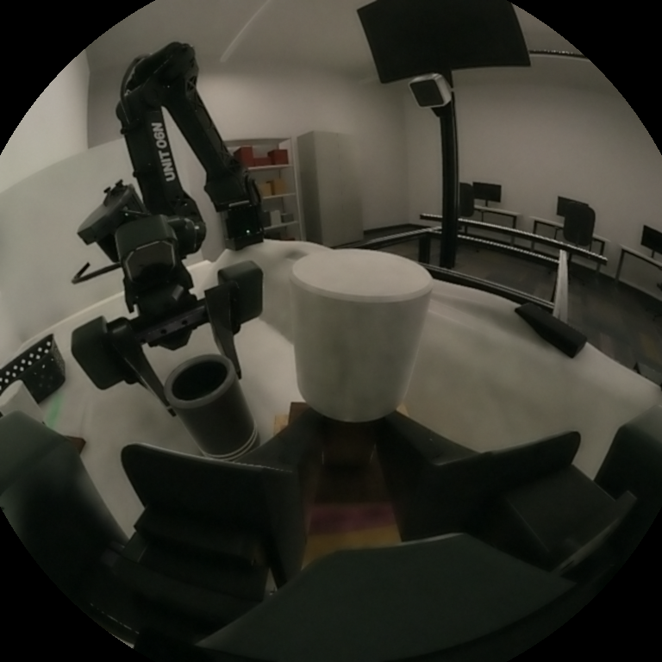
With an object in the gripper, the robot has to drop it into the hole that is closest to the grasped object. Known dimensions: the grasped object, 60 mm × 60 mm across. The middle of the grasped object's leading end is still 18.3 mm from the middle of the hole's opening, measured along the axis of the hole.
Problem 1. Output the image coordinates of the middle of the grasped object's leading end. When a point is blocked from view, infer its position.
(344, 454)
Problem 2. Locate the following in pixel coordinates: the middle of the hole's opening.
(344, 469)
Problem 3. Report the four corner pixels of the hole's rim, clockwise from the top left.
(290, 432), (385, 421), (411, 508), (289, 524)
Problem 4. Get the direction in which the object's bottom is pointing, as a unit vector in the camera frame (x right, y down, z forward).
[-0.02, 0.84, 0.54]
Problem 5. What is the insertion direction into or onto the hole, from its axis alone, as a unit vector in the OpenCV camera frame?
[0.07, 0.86, 0.51]
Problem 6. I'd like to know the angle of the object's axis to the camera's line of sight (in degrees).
29.9
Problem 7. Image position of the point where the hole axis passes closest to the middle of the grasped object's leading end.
(342, 453)
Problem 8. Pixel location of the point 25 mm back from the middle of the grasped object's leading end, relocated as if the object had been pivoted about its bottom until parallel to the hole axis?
(342, 425)
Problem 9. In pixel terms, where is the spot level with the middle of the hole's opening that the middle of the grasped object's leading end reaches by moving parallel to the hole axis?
(345, 470)
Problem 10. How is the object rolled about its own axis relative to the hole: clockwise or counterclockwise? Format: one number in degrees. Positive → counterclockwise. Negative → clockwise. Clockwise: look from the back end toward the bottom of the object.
-4.9
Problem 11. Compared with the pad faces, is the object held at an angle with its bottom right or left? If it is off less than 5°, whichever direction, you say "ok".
ok
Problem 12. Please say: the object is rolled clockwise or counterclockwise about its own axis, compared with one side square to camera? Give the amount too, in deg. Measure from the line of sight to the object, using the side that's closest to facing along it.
7.7° counterclockwise
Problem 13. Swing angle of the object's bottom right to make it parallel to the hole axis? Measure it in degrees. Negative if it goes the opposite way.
4.9
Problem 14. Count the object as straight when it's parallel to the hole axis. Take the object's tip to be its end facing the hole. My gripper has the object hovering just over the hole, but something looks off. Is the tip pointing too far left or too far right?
Too far left.
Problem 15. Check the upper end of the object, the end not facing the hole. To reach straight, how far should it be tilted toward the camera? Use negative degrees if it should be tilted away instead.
-2.2°
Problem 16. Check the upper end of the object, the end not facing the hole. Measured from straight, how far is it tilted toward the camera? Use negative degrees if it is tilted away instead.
2.2°
